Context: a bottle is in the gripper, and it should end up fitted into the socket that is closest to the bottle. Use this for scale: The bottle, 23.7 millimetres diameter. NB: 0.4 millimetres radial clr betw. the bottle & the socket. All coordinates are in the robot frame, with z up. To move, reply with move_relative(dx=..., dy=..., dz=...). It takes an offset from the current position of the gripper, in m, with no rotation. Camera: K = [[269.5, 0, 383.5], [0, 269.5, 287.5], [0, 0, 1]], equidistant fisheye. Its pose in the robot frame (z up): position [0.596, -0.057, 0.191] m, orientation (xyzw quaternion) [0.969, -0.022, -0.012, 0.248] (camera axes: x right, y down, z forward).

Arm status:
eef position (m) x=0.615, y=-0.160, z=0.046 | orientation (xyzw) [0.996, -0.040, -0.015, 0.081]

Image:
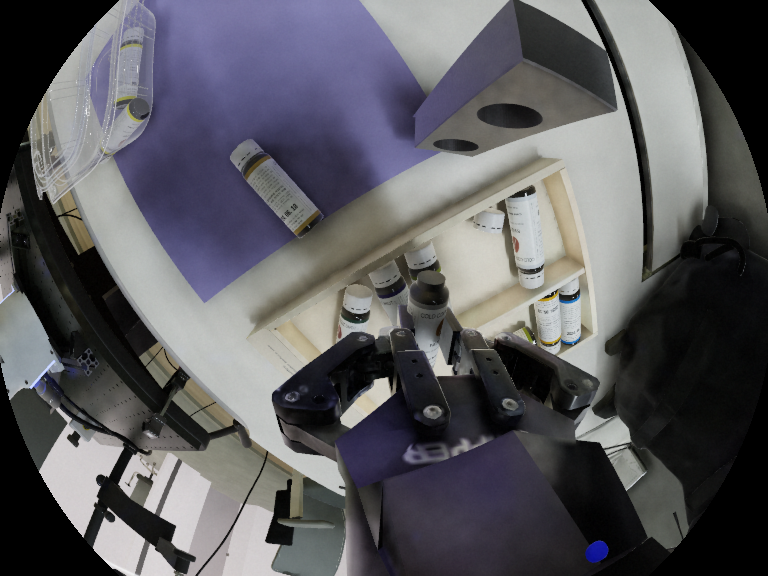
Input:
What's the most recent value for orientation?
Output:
[0.996, -0.040, -0.015, 0.081]
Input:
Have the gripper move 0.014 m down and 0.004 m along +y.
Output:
move_relative(dx=0.000, dy=0.004, dz=-0.014)
